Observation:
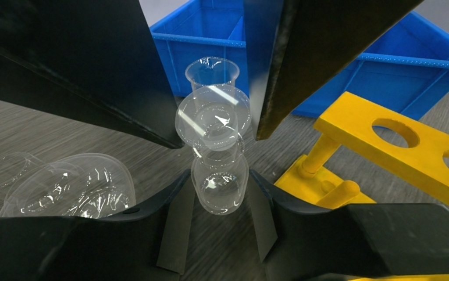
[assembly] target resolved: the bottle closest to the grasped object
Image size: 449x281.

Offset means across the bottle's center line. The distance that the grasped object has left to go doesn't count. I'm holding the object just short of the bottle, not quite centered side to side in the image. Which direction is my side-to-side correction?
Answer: Leftward.
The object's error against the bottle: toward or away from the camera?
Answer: Away
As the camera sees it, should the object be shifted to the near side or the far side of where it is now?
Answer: the near side
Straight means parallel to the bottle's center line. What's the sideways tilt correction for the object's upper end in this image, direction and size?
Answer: Right, 10°
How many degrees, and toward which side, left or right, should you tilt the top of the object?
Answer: 10 degrees, right
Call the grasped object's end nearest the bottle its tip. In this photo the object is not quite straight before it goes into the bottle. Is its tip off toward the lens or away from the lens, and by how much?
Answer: Away from the lens, 9°
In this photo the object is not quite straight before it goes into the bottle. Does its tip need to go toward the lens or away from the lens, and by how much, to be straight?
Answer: Toward the lens, 9°
